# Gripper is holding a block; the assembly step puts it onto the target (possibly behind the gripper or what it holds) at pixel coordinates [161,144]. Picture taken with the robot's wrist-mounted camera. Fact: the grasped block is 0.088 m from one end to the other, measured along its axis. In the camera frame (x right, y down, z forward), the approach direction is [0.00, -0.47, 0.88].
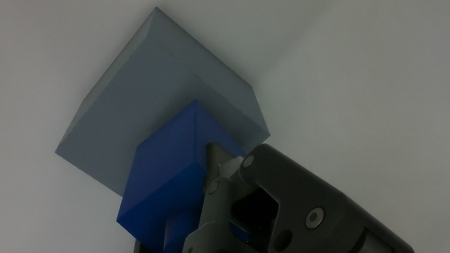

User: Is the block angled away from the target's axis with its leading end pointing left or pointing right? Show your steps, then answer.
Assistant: Leading end at (191, 150)
50 mm back along its center line: (190, 200)
If it were straight, that would be at (193, 201)
The difference has a component of 3.2 px left
At about 2.16 px/mm, that's 3.2 / 2.16 = 1.5 mm
Its back end leans asin(1.5 / 50) = 2° that way, so its leading end points right
Answer: right
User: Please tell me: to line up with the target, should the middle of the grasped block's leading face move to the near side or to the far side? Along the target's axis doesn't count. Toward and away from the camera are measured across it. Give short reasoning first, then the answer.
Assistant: Leading end at (191, 150), target at (161, 144)
Gap along the axis ≈ 9.3 mm
Pushed straight on, it lands at (191, 143)
Its miss has a component of 2.1 px to the near side
Scale that way ≈ 1.53 px/mm
Offset = 2.1 / 1.53 = 1.4 mm
Answer: far side
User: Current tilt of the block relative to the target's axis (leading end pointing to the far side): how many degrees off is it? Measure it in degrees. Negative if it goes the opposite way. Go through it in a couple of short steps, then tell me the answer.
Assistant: Leading end at (191, 150)
50 mm back along its center line: (190, 200)
If it were straight, that would be at (193, 201)
The difference has a component of 1.5 px to the near side
At about 1.79 px/mm, that's 1.5 / 1.79 = 0.8 mm
Its back end leans asin(0.8 / 50) = 1° that way, so its leading end points to the far side
Answer: +1
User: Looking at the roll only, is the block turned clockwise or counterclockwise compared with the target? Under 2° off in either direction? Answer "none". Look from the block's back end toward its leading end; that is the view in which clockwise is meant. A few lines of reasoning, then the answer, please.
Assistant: Across its leading end, its midline runs from (162, 172) to (222, 127)
Matched to the target, that would run from (167, 176) to (218, 123)
So it's rolled about 9° clockwise
Answer: clockwise
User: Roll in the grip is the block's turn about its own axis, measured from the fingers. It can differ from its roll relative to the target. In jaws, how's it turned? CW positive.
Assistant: +9°
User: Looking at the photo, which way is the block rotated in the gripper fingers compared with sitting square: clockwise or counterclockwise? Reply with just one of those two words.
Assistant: clockwise
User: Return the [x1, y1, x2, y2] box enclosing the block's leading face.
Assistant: [136, 98, 247, 197]
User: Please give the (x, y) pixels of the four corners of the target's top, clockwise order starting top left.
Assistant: (146, 34), (271, 135), (172, 231), (53, 152)
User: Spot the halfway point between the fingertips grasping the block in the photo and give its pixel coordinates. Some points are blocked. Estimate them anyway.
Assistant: (190, 189)
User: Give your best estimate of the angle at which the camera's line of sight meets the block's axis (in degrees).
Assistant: 27
